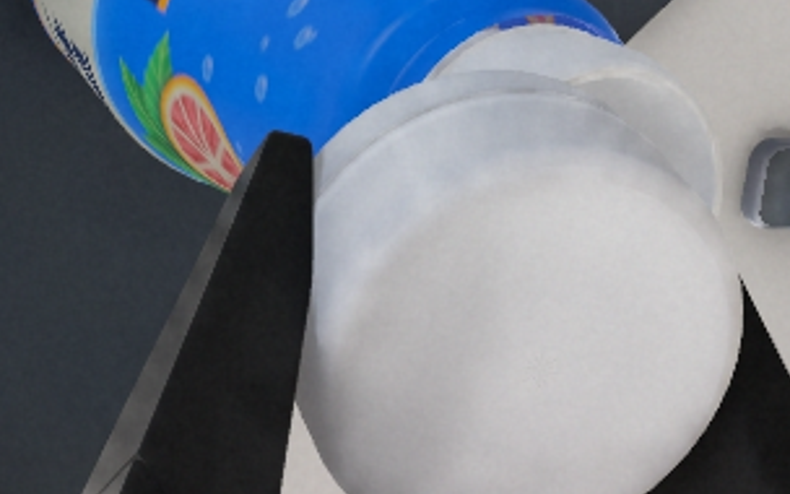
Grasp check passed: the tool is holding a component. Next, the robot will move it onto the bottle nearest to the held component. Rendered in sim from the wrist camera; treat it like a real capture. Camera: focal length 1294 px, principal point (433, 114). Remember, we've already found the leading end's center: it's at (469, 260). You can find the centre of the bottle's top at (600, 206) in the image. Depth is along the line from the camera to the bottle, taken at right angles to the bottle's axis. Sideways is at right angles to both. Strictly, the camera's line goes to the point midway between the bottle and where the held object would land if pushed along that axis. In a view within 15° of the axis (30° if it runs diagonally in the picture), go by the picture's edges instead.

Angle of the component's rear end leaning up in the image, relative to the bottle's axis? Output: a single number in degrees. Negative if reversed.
-10
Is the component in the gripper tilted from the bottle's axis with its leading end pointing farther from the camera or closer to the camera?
farther
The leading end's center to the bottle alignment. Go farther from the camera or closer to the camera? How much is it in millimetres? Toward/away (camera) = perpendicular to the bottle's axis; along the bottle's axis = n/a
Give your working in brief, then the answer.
Leading end at (469, 260), bottle at (600, 206)
Gap along the axis ≈ 6.9 mm
Pushed straight on, it lands at (440, 237)
Its miss has a component of 116.4 px closer to the camera
Scale that way ≈ 7.82 px/mm
Offset = 116.4 / 7.82 = 14.9 mm
Answer: 14.9 mm farther
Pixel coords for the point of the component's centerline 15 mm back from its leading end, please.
(519, 338)
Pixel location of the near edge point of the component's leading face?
(308, 156)
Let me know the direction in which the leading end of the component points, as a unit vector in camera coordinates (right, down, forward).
[-0.27, -0.36, 0.89]
